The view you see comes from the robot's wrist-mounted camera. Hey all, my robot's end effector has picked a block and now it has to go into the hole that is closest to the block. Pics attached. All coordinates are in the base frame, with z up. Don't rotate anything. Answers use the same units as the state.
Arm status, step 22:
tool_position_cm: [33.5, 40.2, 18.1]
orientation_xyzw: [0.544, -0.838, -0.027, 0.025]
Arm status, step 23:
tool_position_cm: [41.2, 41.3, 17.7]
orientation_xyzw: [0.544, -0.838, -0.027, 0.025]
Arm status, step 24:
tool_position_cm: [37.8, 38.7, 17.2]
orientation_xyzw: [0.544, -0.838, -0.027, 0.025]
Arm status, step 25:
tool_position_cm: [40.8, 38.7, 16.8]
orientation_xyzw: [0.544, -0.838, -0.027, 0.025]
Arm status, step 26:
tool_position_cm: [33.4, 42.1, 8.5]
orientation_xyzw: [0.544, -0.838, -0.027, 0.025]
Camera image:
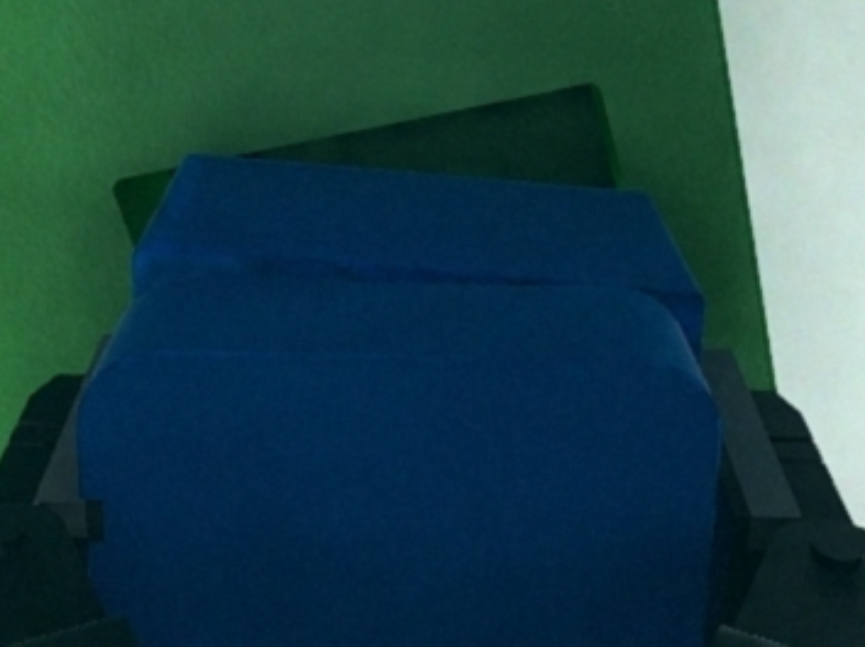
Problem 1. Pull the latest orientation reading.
[0.544, -0.838, -0.027, 0.025]

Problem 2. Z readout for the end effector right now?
8.5
